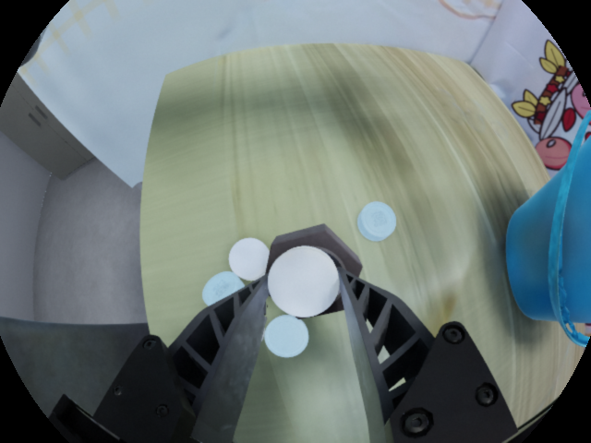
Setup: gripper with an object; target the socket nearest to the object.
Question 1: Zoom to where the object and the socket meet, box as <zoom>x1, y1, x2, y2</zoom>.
<zoom>230, 210, 390, 370</zoom>
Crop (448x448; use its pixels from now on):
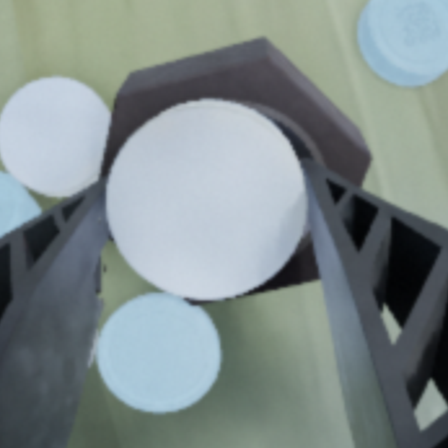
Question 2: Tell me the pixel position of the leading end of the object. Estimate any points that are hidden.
(210, 191)
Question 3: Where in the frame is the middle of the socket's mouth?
(226, 195)
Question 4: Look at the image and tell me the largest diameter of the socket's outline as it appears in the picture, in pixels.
188 px
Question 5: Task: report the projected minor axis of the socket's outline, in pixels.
164 px
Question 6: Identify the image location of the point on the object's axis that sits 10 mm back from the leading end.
(205, 204)
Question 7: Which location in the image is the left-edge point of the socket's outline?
(133, 185)
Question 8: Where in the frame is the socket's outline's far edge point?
(217, 272)
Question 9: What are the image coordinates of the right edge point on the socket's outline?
(320, 203)
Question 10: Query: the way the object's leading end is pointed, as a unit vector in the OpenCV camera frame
[0.12, 0.04, 0.99]
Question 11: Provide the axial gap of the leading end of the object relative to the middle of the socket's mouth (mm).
5.0 mm
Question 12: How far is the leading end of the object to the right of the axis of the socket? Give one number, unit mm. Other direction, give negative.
-3.0
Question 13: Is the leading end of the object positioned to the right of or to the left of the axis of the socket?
Left
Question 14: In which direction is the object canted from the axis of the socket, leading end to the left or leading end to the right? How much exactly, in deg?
Right, 2°
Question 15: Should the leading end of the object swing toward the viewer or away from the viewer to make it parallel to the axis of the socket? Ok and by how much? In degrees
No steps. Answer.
Toward, 15°
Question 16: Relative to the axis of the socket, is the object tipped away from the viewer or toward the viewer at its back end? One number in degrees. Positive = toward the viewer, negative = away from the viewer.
15
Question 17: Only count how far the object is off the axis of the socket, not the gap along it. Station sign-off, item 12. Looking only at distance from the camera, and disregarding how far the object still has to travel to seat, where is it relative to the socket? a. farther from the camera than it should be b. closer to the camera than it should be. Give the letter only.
b
